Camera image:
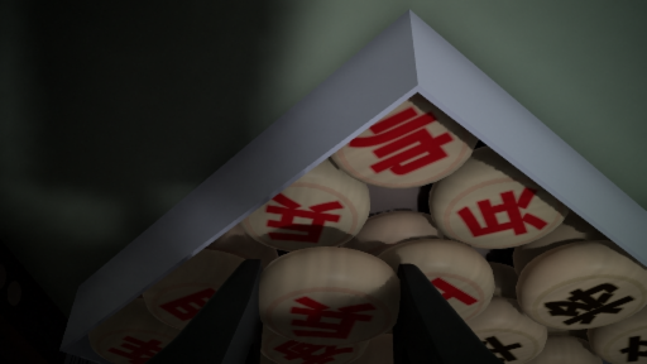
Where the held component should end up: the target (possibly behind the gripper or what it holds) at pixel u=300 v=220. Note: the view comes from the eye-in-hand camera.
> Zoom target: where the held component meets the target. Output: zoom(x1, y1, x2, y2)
zoom(180, 74, 470, 364)
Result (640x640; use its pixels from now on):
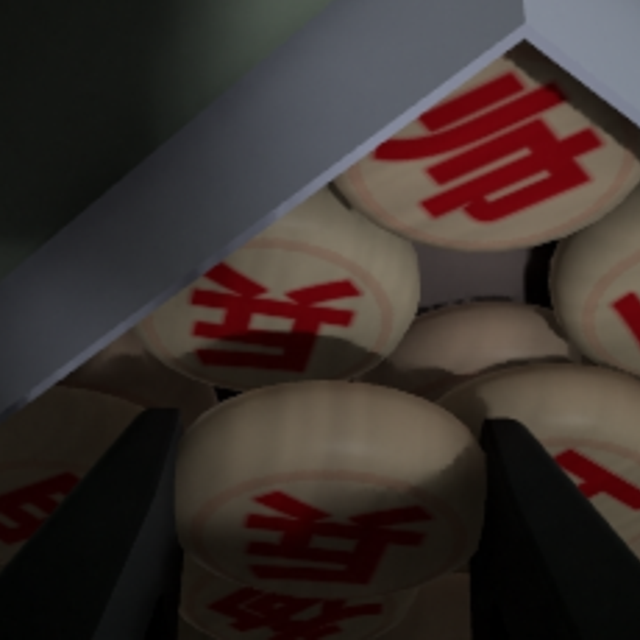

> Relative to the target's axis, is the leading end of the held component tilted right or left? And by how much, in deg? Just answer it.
0 degrees

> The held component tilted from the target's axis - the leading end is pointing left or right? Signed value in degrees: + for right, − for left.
0

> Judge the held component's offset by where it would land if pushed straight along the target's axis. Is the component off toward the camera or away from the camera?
away from the camera

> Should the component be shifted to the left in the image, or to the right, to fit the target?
It should be shifted to the left.

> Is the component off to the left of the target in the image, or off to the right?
It's off to the right.

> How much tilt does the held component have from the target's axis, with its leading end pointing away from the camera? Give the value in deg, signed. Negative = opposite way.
-1
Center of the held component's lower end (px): (329, 452)
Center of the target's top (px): (266, 322)
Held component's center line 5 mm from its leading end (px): (328, 507)
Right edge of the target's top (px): (410, 326)
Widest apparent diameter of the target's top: 285 px
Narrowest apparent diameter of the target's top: 172 px
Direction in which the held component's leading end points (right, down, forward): [0.02, -0.78, 0.63]
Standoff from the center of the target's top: 11.5 mm
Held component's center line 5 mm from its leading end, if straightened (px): (329, 506)
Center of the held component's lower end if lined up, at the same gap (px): (260, 435)
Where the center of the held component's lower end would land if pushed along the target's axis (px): (331, 340)
